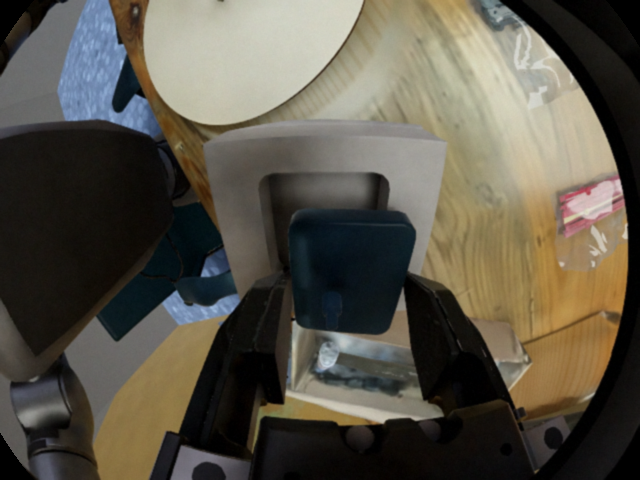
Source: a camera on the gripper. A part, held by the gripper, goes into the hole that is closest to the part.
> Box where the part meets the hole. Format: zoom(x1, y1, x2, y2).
zoom(170, 70, 470, 370)
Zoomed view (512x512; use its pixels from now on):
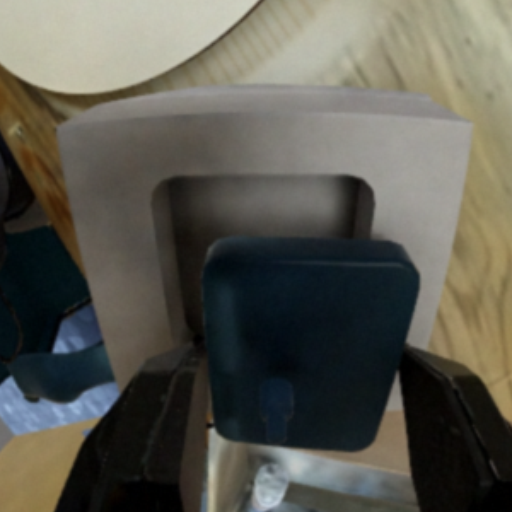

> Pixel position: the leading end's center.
(303, 346)

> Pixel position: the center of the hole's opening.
(263, 297)

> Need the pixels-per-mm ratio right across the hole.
3.9

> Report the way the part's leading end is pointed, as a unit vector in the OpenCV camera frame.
[0.03, -0.51, 0.86]

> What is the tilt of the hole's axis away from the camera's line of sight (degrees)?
34

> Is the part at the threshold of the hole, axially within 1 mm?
no

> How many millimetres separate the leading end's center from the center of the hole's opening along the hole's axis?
7.9 mm

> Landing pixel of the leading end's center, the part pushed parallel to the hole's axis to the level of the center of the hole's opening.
(301, 326)

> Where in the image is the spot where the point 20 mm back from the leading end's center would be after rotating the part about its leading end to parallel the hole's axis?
(308, 405)

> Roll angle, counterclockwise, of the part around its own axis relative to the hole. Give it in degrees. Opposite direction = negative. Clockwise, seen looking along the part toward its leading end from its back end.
-1

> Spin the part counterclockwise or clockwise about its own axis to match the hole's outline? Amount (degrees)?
1° counterclockwise

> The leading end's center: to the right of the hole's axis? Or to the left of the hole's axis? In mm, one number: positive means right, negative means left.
9.5

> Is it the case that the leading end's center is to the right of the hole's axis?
yes

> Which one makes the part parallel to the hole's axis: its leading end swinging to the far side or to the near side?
near side

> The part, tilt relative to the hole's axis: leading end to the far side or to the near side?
far side

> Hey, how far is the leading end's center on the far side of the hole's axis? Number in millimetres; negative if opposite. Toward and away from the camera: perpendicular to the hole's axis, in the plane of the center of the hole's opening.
10.1

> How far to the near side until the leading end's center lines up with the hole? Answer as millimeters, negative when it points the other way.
10.1
